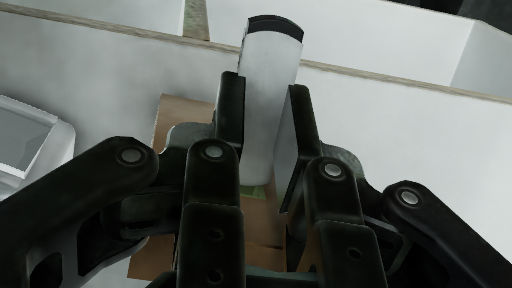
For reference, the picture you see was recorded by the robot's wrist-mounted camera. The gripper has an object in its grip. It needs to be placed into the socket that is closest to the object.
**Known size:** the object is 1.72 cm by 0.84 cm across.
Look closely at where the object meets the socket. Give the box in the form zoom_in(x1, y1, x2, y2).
zoom_in(140, 0, 390, 250)
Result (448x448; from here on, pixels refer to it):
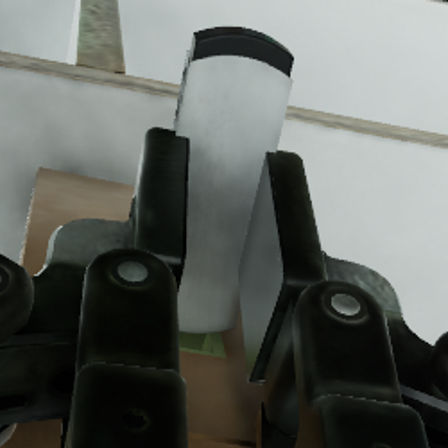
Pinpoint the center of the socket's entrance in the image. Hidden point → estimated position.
(162, 331)
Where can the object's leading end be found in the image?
(184, 329)
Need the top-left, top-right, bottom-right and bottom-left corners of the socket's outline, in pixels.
(113, 310), (208, 327), (213, 352), (114, 336)
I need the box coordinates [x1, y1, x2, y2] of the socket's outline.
[113, 310, 213, 352]
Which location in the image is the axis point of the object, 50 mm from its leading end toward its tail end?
(240, 67)
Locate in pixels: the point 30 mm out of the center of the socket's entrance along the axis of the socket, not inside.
(202, 182)
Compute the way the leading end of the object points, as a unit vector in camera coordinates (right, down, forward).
[-0.19, 0.90, 0.39]
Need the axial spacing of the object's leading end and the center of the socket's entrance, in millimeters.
0 mm
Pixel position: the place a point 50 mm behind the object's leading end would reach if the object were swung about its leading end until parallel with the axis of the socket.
(255, 71)
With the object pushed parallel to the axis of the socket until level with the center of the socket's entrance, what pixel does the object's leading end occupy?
(184, 331)
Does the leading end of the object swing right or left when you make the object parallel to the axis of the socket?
left
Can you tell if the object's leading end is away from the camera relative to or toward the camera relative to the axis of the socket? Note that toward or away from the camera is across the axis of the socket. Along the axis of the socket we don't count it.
away
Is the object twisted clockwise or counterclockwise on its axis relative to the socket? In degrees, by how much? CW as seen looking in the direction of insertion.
clockwise, 1 degree
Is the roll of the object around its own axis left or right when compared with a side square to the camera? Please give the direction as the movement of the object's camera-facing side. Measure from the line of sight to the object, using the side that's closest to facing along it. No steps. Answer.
right
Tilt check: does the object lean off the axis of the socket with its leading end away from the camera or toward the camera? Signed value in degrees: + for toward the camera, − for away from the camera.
0
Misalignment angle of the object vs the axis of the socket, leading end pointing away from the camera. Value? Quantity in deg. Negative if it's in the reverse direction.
0
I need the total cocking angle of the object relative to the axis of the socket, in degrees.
3 degrees
